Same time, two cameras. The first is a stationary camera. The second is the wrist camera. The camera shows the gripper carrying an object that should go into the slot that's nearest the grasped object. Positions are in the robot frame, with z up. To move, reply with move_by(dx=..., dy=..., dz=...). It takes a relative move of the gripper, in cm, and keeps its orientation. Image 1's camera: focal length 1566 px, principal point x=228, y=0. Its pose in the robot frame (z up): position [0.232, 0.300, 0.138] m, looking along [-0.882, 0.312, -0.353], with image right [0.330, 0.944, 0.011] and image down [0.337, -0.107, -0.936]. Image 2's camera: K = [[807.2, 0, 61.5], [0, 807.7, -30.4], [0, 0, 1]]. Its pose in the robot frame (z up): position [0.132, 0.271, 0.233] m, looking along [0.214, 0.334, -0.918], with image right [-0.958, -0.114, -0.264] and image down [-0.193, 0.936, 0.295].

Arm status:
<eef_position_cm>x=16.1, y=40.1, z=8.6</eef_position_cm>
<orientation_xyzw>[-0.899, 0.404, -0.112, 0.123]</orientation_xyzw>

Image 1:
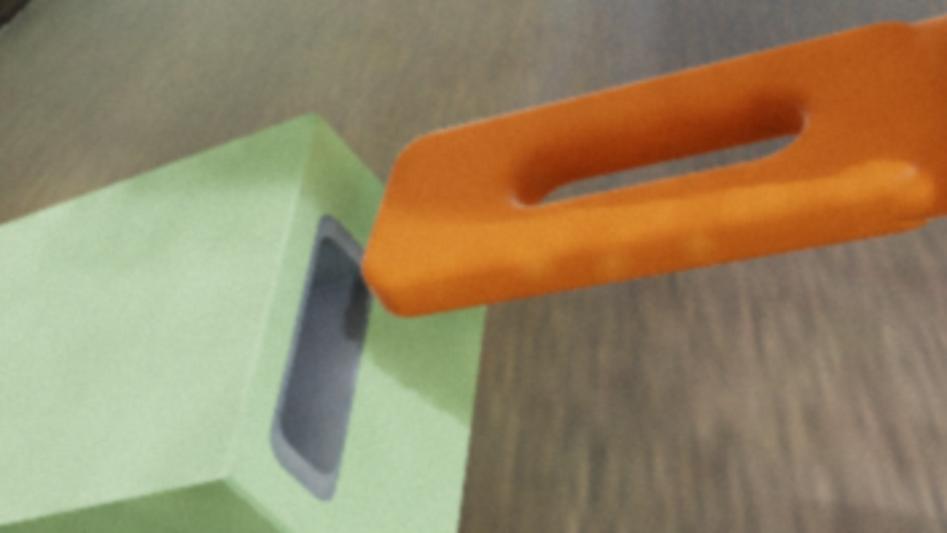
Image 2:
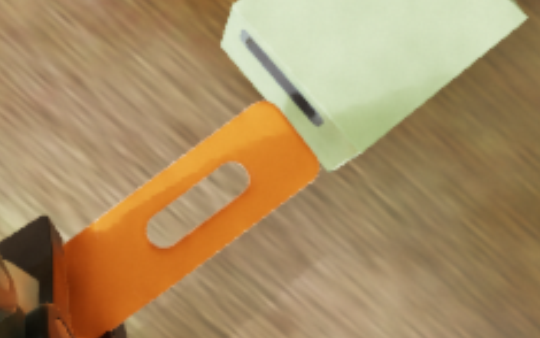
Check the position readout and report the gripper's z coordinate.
8.6 cm

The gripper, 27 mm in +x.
move_by(dx=2.7, dy=0.0, dz=0.0)
